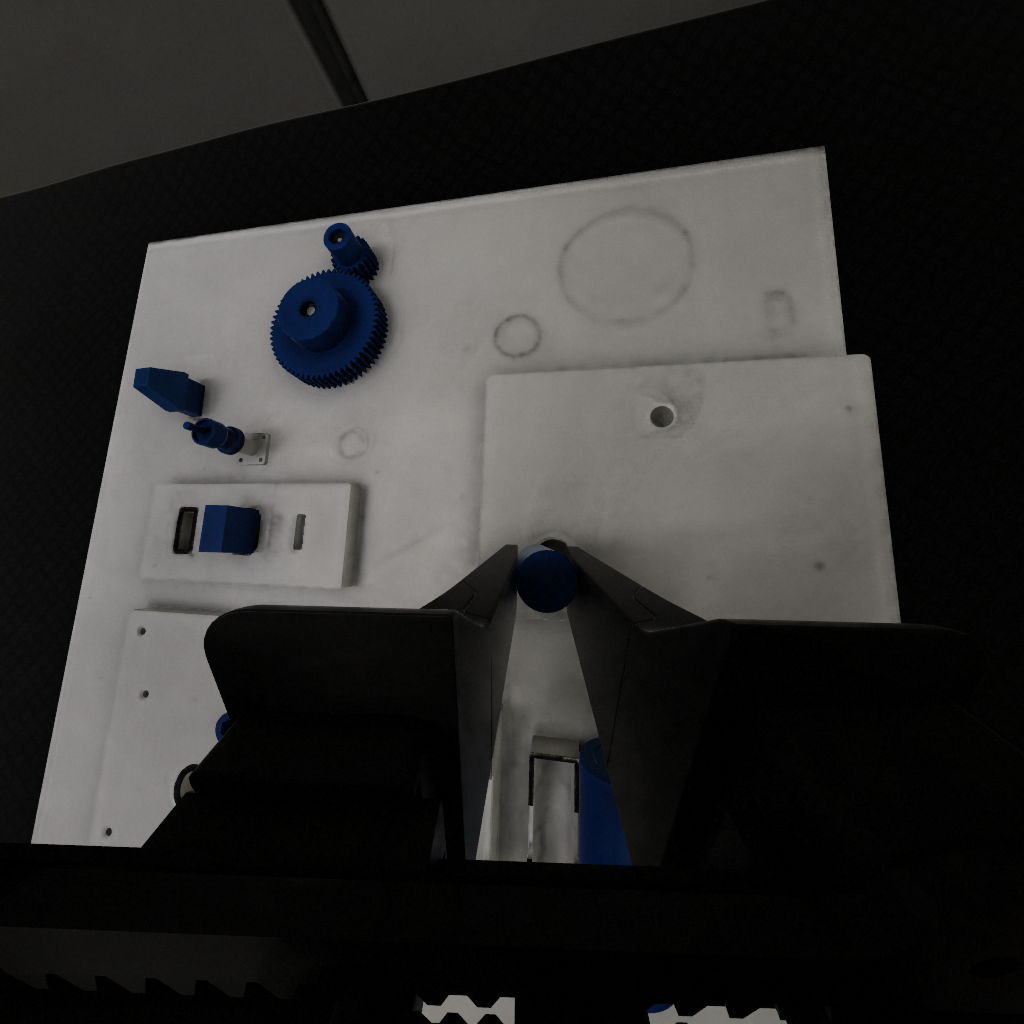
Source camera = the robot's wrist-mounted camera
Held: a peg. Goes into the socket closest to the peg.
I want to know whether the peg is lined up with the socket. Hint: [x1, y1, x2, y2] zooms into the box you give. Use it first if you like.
[480, 520, 590, 630]
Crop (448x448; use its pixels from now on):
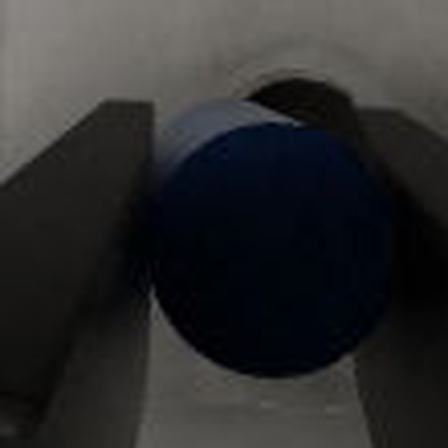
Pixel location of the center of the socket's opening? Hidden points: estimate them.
(293,157)
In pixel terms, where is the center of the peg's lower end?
(227,180)
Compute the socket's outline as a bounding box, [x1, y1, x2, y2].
[207, 71, 380, 244]
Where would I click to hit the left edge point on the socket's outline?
(206,157)
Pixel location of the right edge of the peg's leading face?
(309,179)
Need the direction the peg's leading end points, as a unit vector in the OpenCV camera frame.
[0.01, 0.06, 1.00]
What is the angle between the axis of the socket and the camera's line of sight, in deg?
2
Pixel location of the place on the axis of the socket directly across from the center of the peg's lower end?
(291,157)
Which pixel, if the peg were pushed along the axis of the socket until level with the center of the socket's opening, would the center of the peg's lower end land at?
(230,179)
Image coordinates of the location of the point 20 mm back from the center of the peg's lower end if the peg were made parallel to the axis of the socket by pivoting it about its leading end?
(206,184)
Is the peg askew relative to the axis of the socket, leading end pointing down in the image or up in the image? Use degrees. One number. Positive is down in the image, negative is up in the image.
-4
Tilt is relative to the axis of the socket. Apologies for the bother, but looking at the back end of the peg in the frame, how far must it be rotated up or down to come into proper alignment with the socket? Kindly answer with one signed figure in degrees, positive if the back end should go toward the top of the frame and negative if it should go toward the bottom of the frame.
+4°
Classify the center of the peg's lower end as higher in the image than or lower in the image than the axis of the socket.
lower
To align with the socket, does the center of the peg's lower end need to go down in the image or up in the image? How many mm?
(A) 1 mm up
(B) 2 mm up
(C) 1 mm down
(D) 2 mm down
B
